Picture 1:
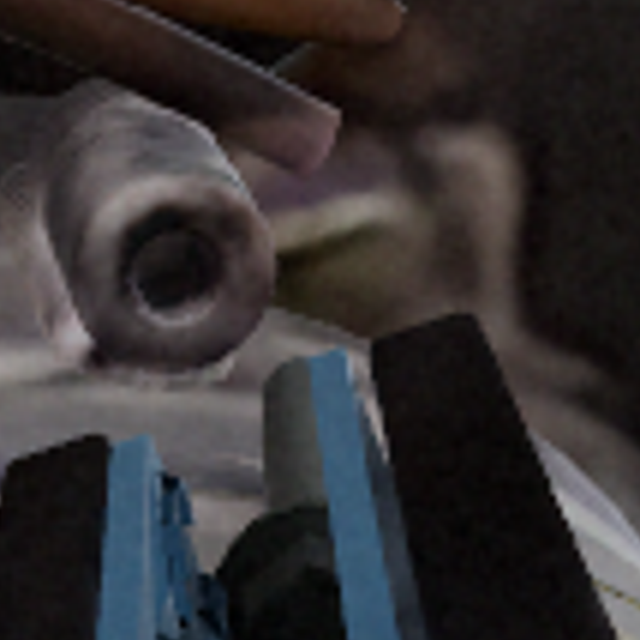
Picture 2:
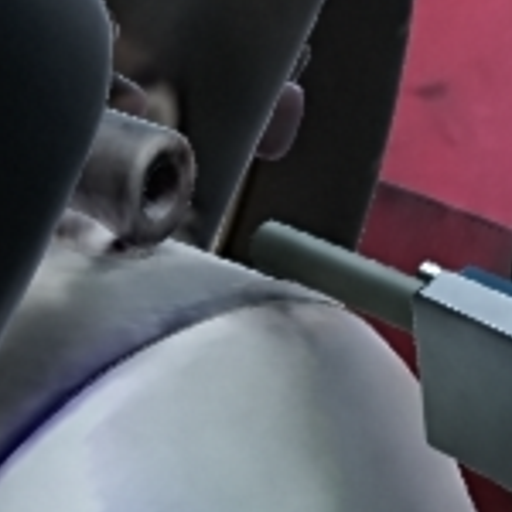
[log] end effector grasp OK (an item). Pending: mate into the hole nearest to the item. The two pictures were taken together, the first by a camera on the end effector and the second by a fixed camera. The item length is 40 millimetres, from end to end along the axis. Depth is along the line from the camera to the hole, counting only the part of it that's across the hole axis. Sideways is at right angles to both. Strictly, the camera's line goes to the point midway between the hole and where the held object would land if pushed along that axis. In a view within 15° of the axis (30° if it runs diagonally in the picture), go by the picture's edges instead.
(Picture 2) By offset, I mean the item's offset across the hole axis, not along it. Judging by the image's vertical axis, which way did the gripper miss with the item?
Down

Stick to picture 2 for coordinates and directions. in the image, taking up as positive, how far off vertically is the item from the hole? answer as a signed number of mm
-1 mm

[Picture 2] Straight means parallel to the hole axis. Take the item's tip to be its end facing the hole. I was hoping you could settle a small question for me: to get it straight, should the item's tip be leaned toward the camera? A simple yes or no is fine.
Yes

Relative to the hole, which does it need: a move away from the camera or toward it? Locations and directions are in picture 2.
toward

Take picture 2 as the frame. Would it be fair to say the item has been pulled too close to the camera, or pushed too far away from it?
pushed

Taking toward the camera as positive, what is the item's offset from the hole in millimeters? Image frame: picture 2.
-8 mm
